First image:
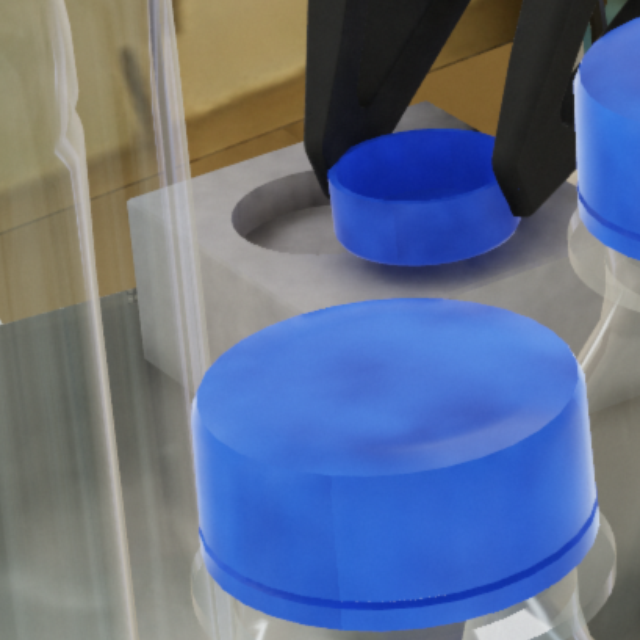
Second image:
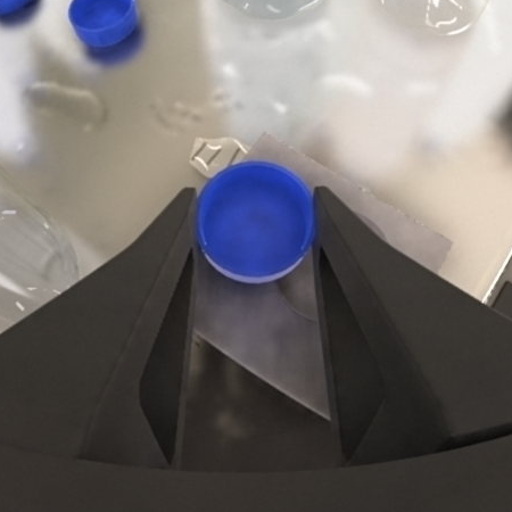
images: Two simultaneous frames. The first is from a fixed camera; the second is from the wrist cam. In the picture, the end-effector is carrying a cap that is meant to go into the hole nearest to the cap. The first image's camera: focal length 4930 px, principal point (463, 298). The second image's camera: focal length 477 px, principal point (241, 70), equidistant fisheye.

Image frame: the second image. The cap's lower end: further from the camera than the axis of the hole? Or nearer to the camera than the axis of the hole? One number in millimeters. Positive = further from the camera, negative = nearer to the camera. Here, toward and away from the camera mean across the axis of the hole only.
2.8

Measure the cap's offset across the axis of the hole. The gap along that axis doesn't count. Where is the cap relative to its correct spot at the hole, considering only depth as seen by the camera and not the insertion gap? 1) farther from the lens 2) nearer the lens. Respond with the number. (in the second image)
1

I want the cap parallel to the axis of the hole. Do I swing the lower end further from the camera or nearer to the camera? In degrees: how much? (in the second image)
1 degree nearer

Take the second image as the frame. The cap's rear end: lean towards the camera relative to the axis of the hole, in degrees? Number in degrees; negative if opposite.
1

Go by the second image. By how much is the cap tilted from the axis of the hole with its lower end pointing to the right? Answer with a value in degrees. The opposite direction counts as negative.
-1
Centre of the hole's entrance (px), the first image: (331, 210)
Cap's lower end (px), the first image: (428, 230)
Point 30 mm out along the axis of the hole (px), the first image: (315, 36)
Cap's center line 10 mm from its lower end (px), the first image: (423, 171)
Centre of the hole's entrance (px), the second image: (334, 263)
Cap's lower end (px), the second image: (254, 229)
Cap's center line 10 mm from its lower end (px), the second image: (255, 218)
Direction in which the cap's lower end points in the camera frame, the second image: [0.01, 0.57, 0.82]
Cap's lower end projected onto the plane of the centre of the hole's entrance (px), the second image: (254, 232)
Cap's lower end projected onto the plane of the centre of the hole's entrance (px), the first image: (429, 248)

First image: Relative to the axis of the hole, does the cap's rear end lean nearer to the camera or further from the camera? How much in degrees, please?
2 degrees further

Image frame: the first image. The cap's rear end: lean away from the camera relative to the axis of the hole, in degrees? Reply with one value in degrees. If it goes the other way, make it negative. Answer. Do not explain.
2

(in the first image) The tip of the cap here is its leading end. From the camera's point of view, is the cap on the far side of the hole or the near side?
The near side

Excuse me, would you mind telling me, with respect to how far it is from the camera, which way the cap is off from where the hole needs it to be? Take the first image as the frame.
Too near the camera

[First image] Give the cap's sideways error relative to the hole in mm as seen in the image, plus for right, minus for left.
+14.9 mm

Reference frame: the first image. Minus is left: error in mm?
14.9 mm
